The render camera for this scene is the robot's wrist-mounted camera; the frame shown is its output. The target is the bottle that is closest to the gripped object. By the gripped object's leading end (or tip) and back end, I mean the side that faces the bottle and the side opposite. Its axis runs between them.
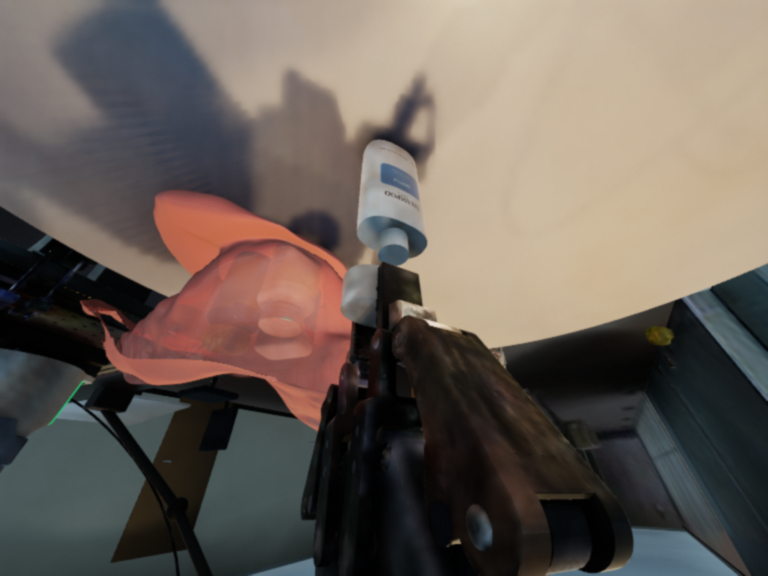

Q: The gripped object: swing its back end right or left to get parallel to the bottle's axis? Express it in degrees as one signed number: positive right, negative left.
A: 0

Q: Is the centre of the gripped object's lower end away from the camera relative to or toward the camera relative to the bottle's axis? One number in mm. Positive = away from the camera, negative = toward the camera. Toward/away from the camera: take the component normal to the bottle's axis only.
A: 5.6

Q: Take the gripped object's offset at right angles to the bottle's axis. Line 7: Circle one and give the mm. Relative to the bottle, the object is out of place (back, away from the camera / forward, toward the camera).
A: Back, away from the camera, 5.6 mm
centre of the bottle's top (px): [393, 255]
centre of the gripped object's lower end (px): [383, 285]
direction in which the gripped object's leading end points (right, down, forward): [-0.02, -0.79, 0.61]
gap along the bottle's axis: 17.1 mm
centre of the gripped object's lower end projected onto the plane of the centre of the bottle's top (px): [383, 262]
